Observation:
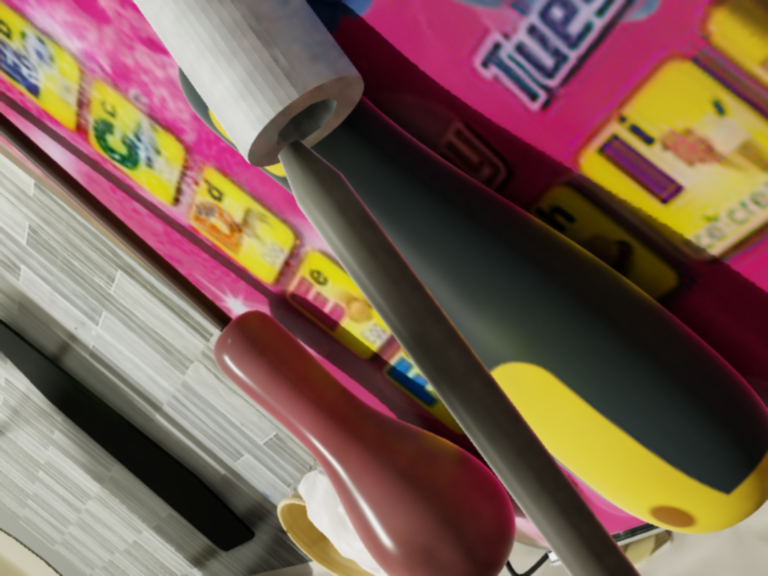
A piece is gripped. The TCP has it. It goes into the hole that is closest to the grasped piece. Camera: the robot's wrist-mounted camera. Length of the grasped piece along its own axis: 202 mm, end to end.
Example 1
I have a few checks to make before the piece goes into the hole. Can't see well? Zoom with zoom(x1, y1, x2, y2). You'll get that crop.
zoom(130, 70, 370, 310)
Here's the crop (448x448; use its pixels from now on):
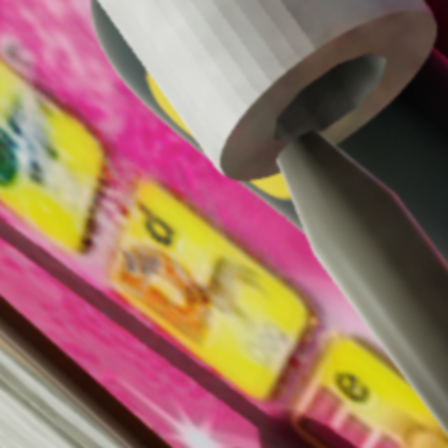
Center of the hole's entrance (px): (330, 98)
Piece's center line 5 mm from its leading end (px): (343, 208)
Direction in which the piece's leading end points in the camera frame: [-0.59, -0.80, 0.07]
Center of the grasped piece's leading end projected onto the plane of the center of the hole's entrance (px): (287, 132)

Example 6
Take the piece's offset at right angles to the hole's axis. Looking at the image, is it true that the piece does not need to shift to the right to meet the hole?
No

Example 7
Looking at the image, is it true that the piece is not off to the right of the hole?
Yes

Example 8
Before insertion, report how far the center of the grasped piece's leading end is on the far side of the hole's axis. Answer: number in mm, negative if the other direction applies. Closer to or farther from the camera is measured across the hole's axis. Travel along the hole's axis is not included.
0.5

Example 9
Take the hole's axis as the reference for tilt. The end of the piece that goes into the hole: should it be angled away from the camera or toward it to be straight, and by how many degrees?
Away from the camera, 3.6°

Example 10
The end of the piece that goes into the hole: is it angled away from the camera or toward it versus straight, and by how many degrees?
Toward the camera, 3.6°
